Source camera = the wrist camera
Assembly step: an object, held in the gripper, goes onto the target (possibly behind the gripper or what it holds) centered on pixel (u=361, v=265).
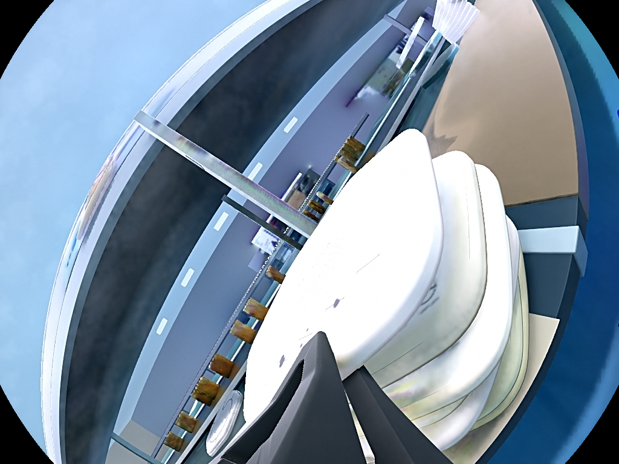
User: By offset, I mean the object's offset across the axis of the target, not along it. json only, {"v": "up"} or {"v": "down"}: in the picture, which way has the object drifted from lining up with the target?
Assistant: {"v": "down"}

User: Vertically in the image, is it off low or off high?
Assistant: Low

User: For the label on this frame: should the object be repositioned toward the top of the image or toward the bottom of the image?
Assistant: Top

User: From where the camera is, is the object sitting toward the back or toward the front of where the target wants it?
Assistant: front

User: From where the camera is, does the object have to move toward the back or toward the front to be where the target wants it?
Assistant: back
